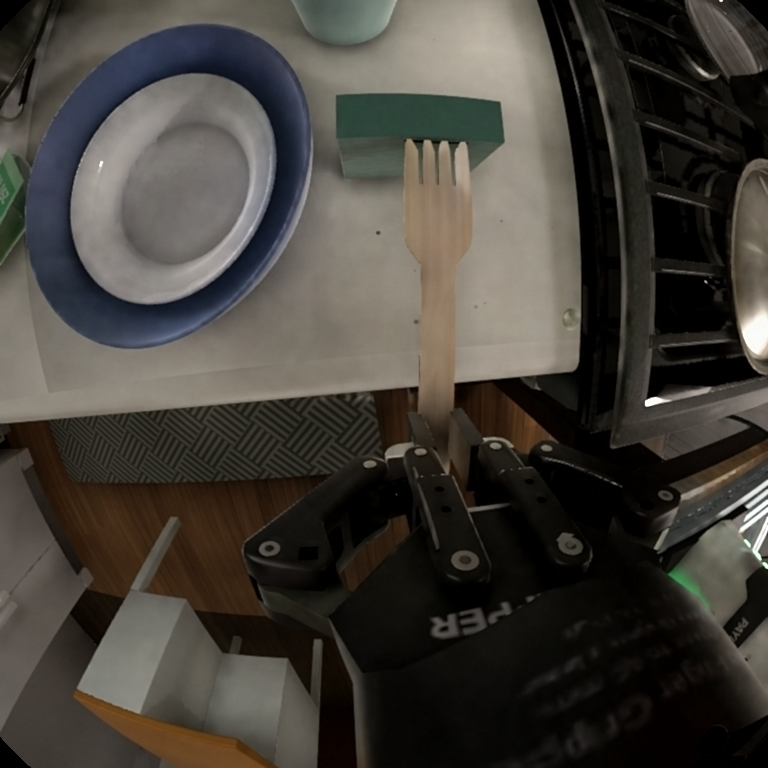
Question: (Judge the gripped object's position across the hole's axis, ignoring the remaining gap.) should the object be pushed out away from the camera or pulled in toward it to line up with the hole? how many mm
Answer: pushed out away from the camera, 6.7 mm

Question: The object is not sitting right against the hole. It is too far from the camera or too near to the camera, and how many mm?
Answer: Too near to the camera, by 6.7 mm.

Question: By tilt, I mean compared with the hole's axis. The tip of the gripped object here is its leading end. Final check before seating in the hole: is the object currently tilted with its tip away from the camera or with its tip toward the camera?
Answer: It is tilted with its tip 3.9° toward the camera.
